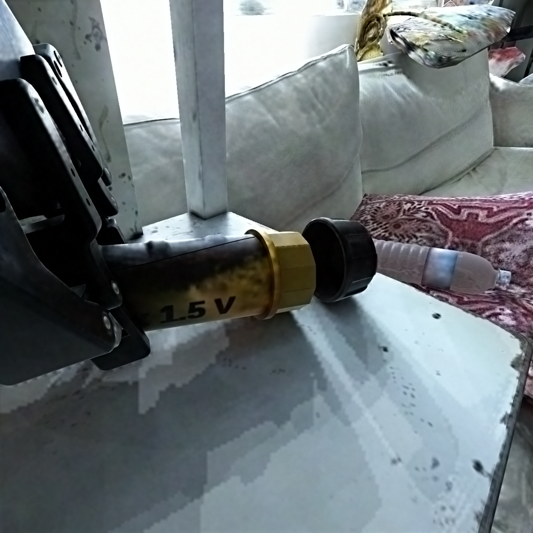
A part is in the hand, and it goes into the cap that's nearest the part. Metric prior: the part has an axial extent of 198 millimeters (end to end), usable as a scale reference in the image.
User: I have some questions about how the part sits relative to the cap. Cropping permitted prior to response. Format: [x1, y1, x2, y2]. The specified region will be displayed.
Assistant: [90, 100, 400, 410]
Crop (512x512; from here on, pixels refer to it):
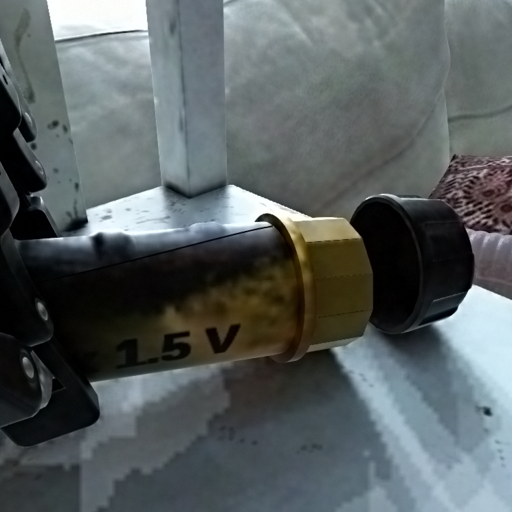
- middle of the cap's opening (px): (379, 265)
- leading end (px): (337, 280)
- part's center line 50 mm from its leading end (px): (200, 296)
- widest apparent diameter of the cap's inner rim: 128 px
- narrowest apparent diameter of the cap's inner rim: 71 px
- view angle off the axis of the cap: 57°
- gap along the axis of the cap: 19 mm
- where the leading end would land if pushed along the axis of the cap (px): (381, 273)
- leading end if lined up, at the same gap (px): (334, 272)

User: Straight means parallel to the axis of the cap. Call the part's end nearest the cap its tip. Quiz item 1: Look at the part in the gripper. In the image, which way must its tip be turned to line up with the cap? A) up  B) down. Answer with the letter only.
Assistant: A

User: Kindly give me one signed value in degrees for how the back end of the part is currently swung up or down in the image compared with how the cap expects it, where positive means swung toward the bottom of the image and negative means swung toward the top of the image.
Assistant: -2°

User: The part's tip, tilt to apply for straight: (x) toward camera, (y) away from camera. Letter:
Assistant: x

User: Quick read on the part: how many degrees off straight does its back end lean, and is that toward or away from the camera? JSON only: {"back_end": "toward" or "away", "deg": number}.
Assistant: {"back_end": "toward", "deg": 2}
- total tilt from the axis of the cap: 3°
